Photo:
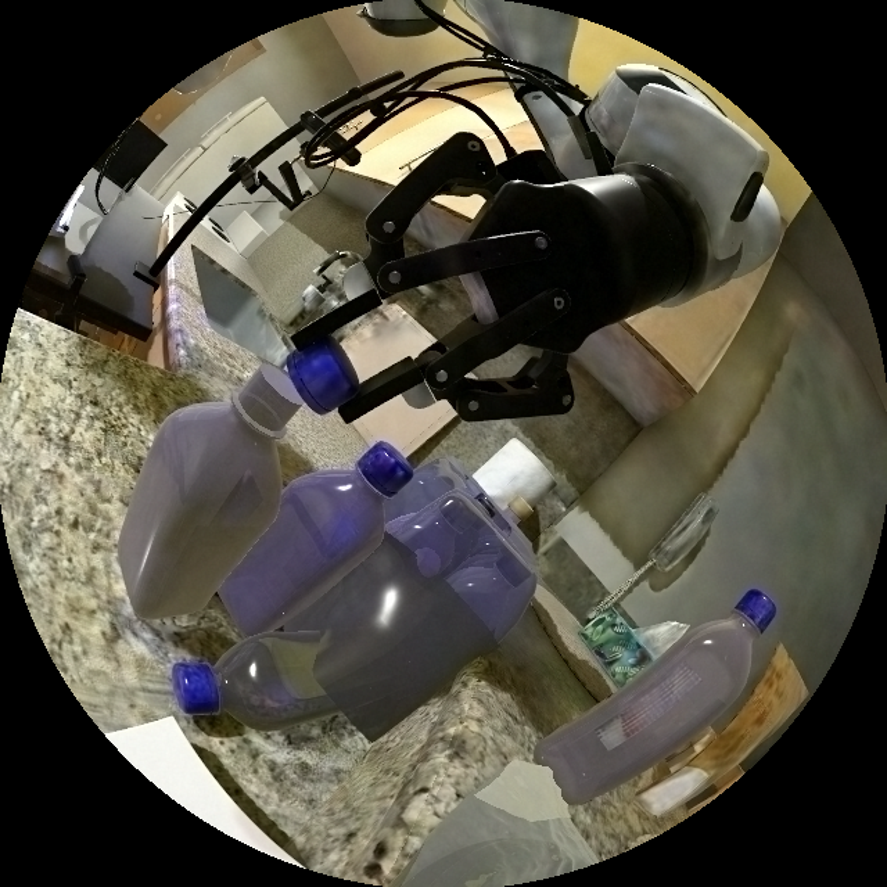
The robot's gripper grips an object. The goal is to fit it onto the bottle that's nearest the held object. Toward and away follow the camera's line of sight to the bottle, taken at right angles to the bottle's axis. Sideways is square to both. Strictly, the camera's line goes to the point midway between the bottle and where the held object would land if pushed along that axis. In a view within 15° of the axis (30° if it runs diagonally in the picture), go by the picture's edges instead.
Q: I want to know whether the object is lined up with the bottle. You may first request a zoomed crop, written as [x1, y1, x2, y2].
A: [220, 320, 380, 480]
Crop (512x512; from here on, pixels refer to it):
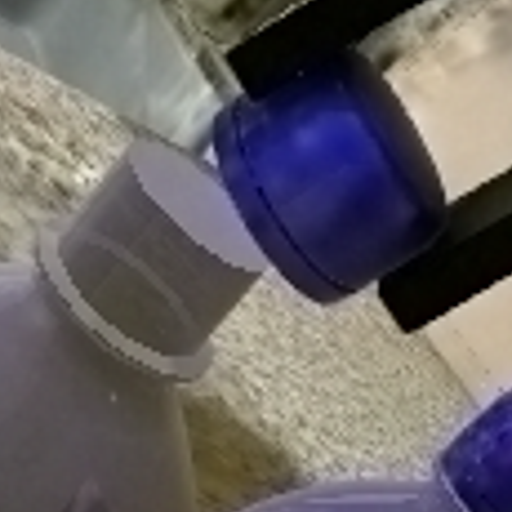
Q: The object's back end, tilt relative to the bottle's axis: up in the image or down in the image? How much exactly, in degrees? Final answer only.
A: down, 14°
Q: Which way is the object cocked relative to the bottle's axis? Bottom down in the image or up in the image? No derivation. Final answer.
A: up
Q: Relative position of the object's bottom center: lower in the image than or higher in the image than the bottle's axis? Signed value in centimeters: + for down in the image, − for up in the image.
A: 0.83
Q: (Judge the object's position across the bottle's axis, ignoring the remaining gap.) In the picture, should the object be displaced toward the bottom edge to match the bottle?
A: No
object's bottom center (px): [279, 205]
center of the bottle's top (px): [201, 203]
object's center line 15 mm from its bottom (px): [373, 147]
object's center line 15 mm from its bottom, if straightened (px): [356, 123]
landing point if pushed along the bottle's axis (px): [242, 247]
